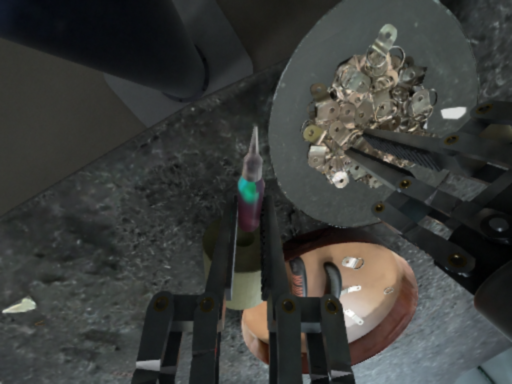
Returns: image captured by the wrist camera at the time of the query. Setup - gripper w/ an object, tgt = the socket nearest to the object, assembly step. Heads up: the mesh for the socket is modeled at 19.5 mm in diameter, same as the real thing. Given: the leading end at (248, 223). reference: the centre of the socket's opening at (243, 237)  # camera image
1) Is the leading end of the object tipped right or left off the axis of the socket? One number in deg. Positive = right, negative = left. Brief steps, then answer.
Leading end at (248, 223)
50 mm back along its center line: (251, 176)
If it were straight, that would be at (252, 167)
The difference has a component of 0.5 px left
At about 1.55 px/mm, that's 0.5 / 1.55 = 0.3 mm
Its back end leans asin(0.3 / 50) = 0° that way
So: 0
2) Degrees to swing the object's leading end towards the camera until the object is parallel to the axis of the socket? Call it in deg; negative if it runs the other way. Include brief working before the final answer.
Leading end at (248, 223)
50 mm back along its center line: (251, 176)
If it were straight, that would be at (252, 167)
The difference has a component of 7.7 px towards the camera
At about 0.71 px/mm, that's 7.7 / 0.71 = 10.8 mm
Its back end leans asin(10.8 / 50) = 12° that way, so its leading end points away from the camera
So: 12
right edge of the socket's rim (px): (254, 238)
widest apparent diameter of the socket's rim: 24 px
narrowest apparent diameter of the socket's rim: 17 px
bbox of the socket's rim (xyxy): [231, 229, 254, 246]
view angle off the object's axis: 35°
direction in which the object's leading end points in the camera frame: [-0.07, 0.70, 0.71]
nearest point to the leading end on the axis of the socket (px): (243, 224)
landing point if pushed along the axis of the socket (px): (247, 236)
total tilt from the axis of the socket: 13°
